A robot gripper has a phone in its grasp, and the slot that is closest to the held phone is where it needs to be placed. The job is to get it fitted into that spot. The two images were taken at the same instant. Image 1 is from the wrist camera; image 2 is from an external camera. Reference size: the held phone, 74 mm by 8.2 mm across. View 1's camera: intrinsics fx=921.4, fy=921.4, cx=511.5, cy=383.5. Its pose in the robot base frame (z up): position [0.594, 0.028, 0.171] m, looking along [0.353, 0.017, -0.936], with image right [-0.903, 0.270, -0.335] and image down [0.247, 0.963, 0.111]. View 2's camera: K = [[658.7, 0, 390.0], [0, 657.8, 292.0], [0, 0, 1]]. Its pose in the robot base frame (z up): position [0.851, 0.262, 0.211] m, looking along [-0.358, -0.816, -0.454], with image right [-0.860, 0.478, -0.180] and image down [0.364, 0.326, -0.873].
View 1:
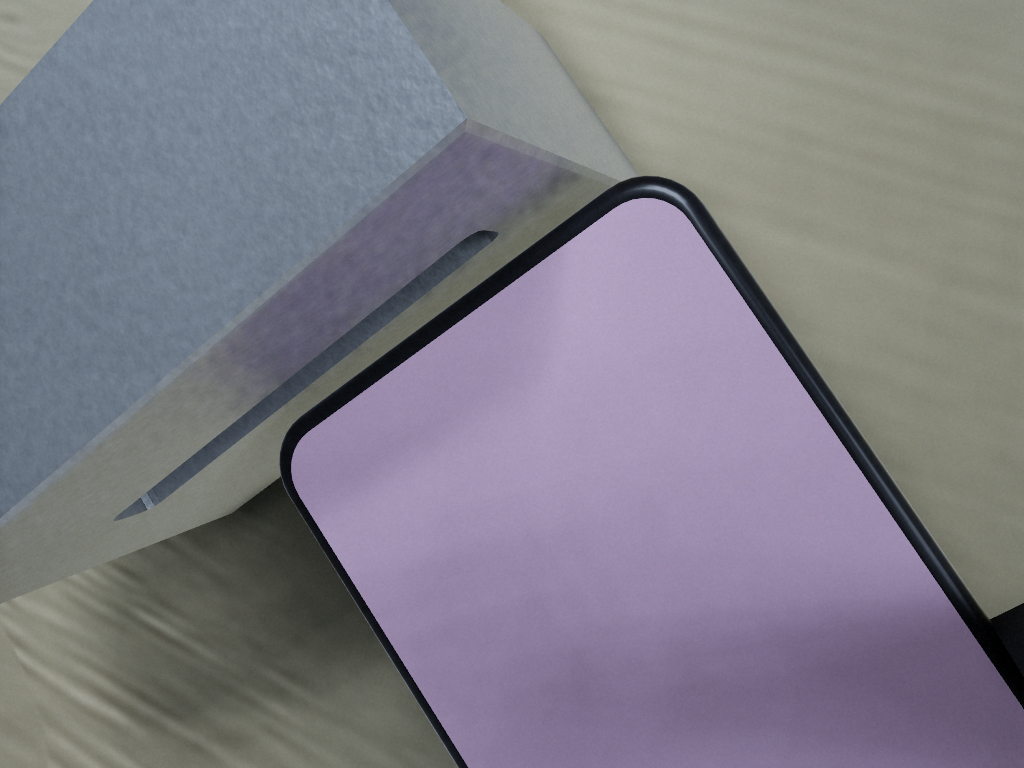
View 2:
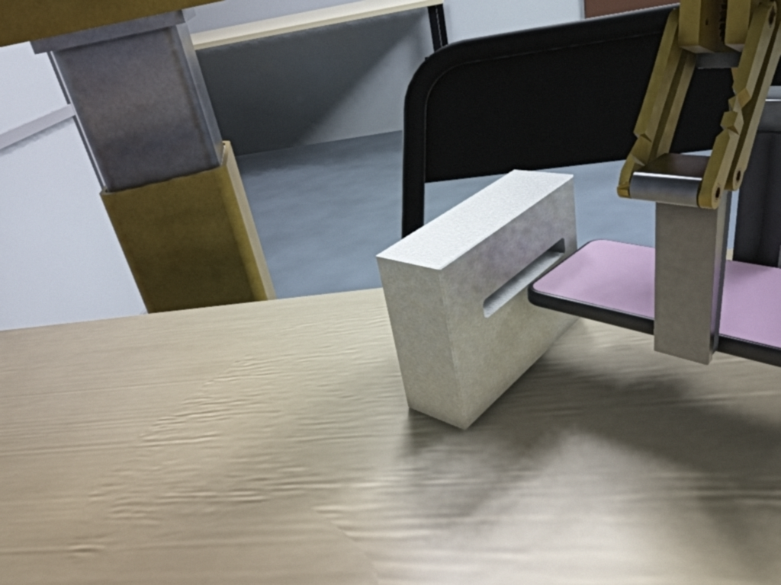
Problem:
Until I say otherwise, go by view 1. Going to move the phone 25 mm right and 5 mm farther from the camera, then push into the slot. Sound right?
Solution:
No. That move goes the wrong way. Twist the phone 3° counterclockwise, as seen from its back end. Shift the phone 25 mm left and 5 mm farther from the camera. Then push it straight in.
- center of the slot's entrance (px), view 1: (292, 387)
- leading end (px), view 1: (450, 308)
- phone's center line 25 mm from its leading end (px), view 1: (546, 455)
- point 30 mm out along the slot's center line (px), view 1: (402, 562)
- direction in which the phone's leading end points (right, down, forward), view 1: [-0.54, -0.83, 0.08]
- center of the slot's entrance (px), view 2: (527, 275)
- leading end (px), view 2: (558, 268)
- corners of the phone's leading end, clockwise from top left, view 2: (524, 286), (589, 239), (589, 251), (525, 300)
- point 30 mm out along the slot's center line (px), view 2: (581, 286)
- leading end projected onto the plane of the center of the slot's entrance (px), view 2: (553, 266)
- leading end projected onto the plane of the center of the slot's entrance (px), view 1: (437, 288)
